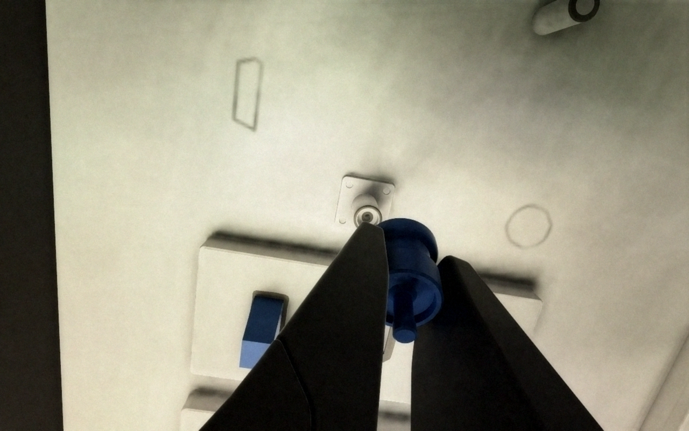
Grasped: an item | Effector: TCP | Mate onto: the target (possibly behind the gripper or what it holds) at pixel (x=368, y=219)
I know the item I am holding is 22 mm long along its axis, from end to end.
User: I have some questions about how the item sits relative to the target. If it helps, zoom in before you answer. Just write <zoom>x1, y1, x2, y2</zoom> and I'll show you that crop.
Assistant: <zoom>290, 120, 520, 350</zoom>
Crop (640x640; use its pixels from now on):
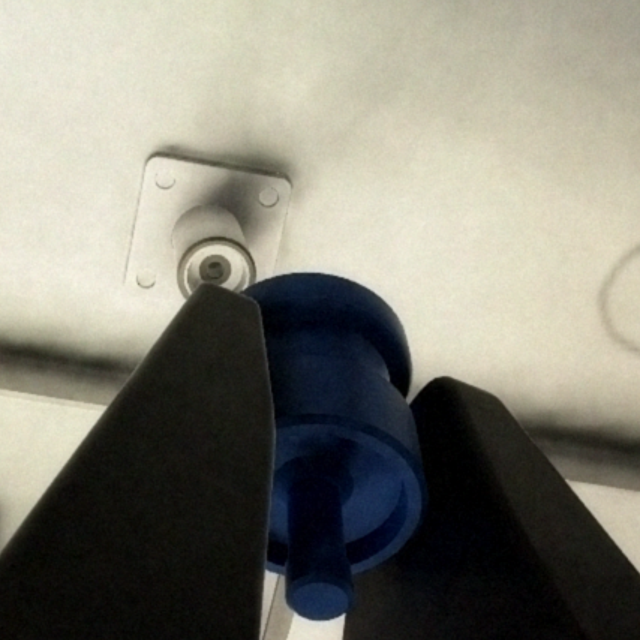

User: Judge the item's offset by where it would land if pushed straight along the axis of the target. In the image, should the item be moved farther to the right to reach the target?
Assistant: No

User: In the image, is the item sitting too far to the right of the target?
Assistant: Yes

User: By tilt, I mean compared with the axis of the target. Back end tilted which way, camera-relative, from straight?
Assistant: Away from the camera.

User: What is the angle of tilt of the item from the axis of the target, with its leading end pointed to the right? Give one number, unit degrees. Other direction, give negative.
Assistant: +11

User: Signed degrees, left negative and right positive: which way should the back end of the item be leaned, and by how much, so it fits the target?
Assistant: +11°

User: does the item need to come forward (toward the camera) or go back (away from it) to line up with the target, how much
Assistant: back, 3.5 mm

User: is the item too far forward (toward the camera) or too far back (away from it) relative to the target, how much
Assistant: too far forward, 3.5 mm

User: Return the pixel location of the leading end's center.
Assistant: (304, 354)

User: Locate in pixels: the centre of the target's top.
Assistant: (216, 276)

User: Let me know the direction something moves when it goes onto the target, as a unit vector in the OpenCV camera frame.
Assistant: [-0.02, -0.29, 0.96]

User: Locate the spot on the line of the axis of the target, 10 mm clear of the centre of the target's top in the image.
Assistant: (224, 307)

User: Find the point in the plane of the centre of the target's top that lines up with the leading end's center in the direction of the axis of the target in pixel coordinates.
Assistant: (251, 231)

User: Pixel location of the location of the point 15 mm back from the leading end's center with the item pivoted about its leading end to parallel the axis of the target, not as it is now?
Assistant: (345, 450)

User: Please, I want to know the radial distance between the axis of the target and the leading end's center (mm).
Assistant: 6.0
